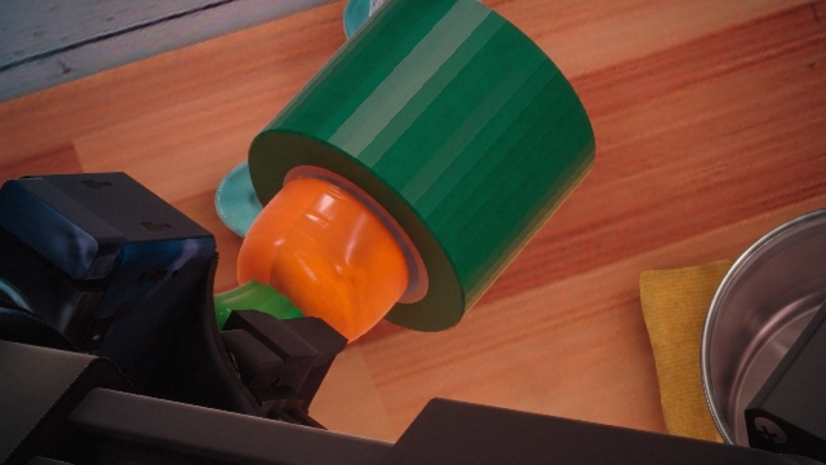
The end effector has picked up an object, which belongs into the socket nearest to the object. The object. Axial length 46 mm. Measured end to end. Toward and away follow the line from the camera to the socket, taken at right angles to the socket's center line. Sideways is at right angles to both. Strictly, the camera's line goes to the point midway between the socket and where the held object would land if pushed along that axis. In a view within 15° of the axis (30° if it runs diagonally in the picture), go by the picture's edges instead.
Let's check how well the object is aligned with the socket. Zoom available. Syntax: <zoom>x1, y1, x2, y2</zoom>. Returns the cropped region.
<zoom>260, 80, 500, 320</zoom>
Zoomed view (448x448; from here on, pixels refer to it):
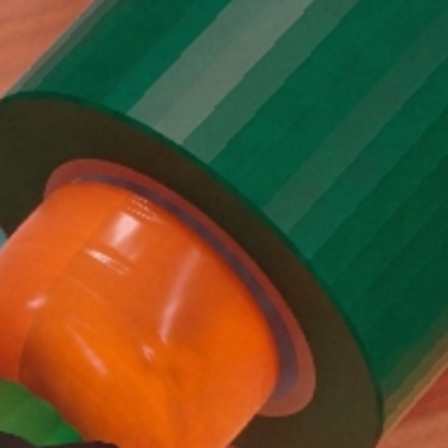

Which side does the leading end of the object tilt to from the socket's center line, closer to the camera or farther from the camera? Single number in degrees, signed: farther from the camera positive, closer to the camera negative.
3

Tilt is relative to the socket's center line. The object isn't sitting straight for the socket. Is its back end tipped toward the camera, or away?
Toward

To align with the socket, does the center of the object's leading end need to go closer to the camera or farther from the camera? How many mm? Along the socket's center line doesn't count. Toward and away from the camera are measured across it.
Farther, 3 mm

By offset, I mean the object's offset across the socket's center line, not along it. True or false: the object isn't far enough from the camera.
True

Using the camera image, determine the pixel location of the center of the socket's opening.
[175, 287]

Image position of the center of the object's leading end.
[160, 290]

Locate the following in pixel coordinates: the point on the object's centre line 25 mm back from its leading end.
[36, 427]

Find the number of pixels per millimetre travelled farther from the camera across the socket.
3.3

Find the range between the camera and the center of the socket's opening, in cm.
67.0 cm

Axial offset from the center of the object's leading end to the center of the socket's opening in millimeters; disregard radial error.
3 mm

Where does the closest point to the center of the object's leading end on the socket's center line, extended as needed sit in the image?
[159, 304]

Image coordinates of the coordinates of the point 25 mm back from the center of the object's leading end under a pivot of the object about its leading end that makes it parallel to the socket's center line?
[33, 429]

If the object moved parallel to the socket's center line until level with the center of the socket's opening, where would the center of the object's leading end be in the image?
[175, 273]

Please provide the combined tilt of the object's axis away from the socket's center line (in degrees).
3°
